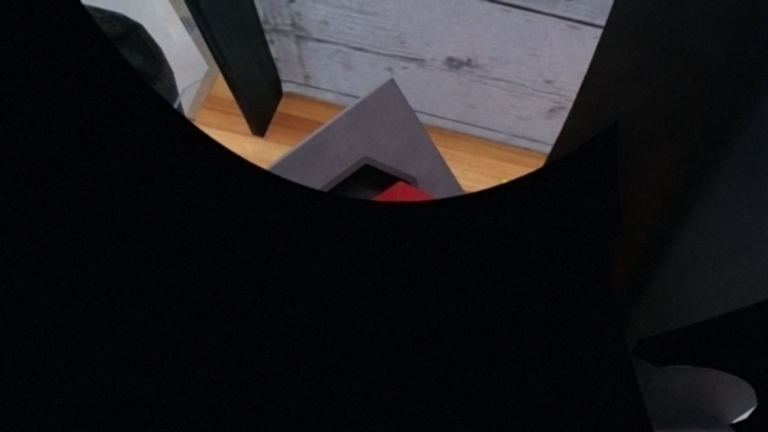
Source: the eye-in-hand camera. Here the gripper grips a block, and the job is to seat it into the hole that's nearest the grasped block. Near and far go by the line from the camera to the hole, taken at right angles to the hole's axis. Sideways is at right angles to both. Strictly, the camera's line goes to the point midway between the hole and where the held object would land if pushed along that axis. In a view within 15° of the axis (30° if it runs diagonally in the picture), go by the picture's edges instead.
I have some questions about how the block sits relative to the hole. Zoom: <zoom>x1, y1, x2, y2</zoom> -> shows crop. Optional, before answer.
<zoom>240, 100, 500, 360</zoom>
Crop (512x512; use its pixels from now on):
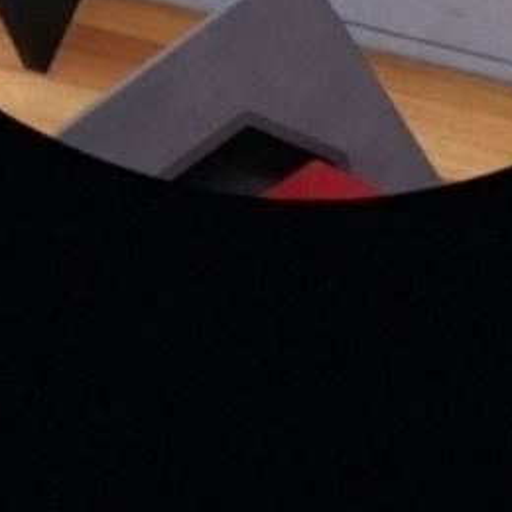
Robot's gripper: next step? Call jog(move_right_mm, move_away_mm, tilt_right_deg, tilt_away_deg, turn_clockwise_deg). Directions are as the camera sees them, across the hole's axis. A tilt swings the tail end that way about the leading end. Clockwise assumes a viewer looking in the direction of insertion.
jog(-10.1, -8.2, 12, 6, 0)
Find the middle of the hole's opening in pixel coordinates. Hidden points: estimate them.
(258, 219)
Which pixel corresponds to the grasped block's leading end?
(323, 252)
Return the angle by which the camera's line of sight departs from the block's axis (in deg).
19
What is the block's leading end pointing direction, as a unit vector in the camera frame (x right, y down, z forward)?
[0.09, -0.29, 0.95]
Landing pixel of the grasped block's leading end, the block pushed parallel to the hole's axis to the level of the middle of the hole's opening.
(309, 230)
